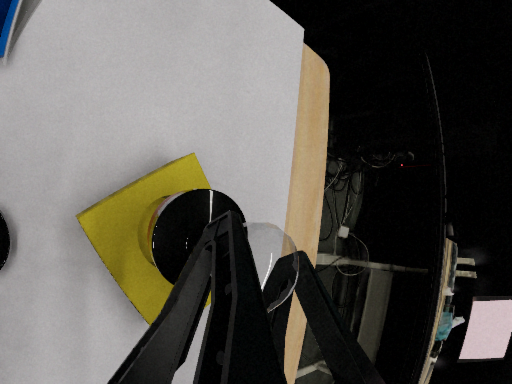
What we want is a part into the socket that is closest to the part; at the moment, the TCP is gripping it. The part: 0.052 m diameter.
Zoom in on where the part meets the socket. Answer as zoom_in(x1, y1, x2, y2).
zoom_in(100, 100, 360, 360)
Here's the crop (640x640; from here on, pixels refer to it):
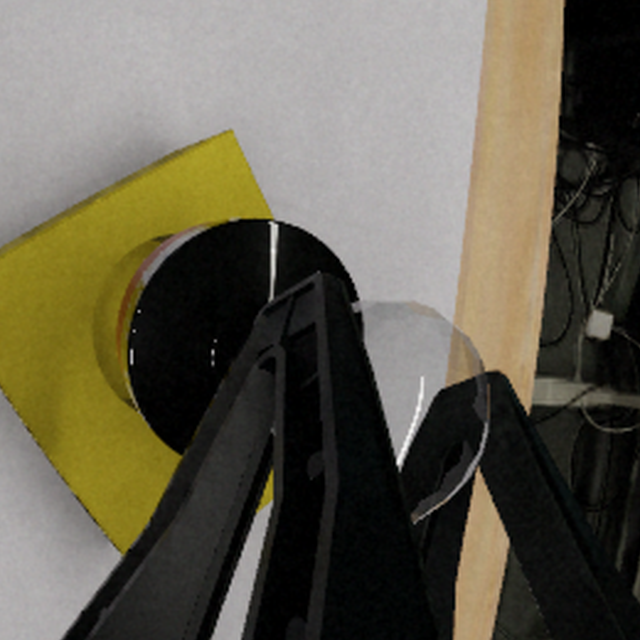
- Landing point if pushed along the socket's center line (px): [159, 320]
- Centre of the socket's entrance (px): [183, 328]
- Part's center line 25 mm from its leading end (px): [276, 361]

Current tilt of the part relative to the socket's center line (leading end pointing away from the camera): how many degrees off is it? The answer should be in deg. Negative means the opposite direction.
+3

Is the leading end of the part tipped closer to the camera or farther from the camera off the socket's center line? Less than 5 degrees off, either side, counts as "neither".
neither
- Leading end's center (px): [225, 333]

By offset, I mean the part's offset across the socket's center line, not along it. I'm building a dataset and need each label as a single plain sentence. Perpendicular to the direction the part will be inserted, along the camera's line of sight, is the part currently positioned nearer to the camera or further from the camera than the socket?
It is positioned nearer to the camera.

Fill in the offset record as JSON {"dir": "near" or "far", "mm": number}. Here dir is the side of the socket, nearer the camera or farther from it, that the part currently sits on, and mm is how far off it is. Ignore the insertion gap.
{"dir": "near", "mm": 7}
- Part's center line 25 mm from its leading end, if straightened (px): [286, 344]
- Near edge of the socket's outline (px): [94, 309]
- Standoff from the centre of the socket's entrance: 40 mm
